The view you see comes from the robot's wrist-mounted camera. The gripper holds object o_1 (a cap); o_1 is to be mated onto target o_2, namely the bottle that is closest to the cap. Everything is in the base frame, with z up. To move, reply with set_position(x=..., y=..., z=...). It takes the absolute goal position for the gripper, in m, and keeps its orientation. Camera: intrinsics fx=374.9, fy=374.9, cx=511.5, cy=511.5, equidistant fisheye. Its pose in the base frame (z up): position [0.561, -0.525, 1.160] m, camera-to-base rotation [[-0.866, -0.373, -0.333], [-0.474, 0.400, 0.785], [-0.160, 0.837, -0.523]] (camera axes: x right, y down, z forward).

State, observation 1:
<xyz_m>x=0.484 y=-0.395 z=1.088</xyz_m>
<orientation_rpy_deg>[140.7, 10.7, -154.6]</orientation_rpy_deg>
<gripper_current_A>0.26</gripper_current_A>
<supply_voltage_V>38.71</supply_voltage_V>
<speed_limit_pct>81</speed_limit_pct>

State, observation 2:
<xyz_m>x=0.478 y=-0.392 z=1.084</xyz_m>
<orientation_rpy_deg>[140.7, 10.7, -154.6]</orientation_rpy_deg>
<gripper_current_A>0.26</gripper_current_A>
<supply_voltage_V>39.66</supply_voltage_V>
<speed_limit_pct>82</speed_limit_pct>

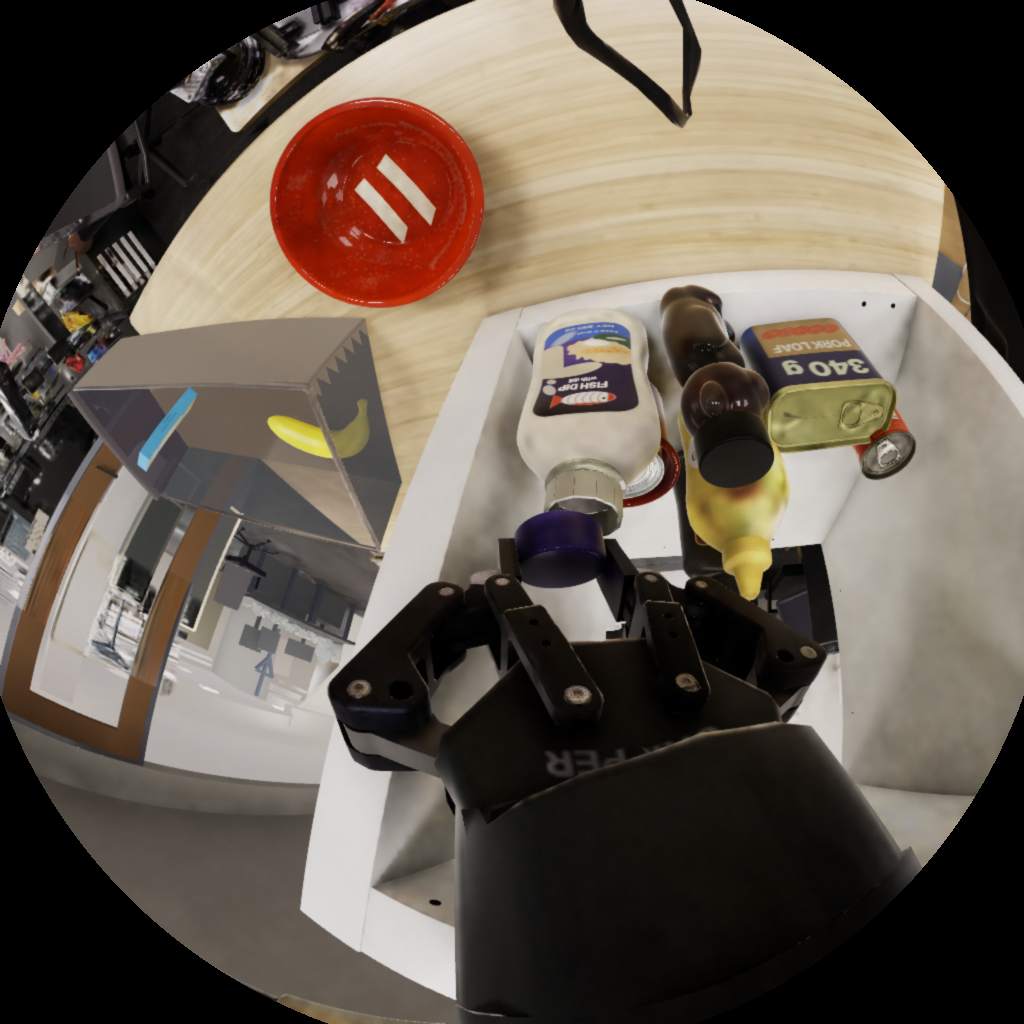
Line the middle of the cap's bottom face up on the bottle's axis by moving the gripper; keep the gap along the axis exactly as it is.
set_position(x=0.471, y=-0.401, z=1.084)
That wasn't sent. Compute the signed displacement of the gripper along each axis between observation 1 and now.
x=-0.006 y=0.003 z=-0.004
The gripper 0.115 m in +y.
set_position(x=0.478, y=-0.277, z=1.084)
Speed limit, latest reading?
82%
